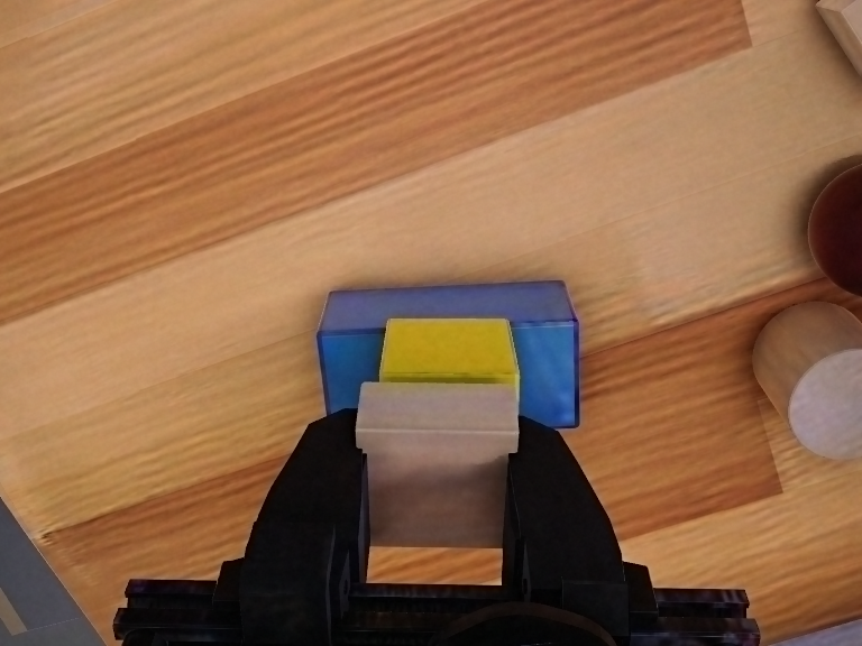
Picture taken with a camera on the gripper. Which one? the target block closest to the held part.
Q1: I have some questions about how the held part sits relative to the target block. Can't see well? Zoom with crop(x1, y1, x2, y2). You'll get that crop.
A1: crop(250, 180, 590, 520)
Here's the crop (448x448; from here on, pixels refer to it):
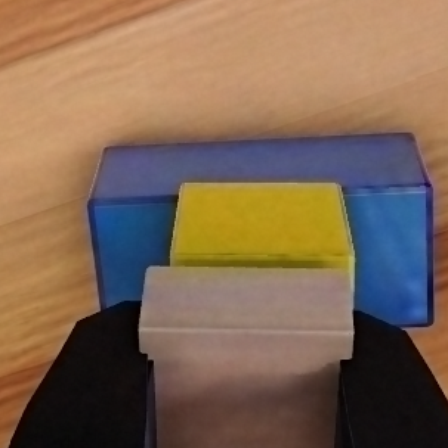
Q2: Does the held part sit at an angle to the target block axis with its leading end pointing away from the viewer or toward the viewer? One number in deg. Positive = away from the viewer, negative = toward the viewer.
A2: -11
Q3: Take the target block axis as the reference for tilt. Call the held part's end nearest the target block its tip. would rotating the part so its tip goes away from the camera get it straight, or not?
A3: yes
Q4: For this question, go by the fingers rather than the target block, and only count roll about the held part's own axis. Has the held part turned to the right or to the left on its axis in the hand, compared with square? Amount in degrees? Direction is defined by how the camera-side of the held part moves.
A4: 0°
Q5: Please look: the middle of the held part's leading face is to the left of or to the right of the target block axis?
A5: left
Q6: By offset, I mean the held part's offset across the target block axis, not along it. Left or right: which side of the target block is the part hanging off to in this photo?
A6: left
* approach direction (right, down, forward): [0.01, -0.38, 0.92]
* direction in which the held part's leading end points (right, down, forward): [0.02, -0.56, 0.83]
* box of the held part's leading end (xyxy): [146, 264, 349, 417]
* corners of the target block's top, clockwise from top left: x=168, y=254, x=356, y=254, x=350, y=421, x=172, y=420
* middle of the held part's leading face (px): x=246, y=344
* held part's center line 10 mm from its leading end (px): x=245, y=389
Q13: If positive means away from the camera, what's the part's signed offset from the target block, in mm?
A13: -2.2 mm
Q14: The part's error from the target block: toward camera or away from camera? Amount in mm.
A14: Toward camera, 2.2 mm.
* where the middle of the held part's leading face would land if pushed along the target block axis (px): x=246, y=327
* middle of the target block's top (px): x=262, y=340
